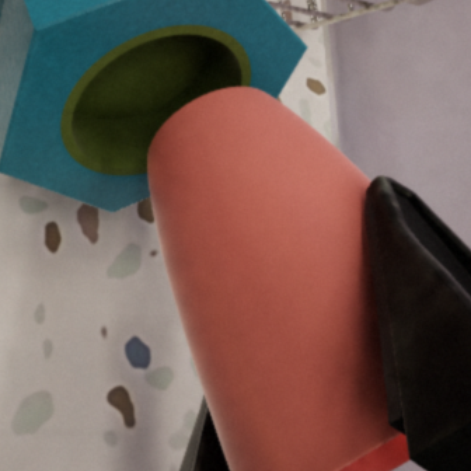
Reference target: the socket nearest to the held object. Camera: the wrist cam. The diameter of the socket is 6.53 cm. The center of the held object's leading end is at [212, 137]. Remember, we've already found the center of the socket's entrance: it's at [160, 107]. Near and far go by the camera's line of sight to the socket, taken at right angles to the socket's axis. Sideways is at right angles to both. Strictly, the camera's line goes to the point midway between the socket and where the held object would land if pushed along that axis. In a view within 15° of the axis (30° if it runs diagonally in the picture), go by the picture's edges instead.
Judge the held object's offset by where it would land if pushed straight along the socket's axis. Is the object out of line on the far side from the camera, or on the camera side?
On the far side from the camera, 14.7 mm.
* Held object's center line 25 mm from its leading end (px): [243, 190]
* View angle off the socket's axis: 50.2°
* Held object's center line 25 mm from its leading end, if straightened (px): [243, 190]
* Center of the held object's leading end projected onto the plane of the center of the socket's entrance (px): [198, 114]
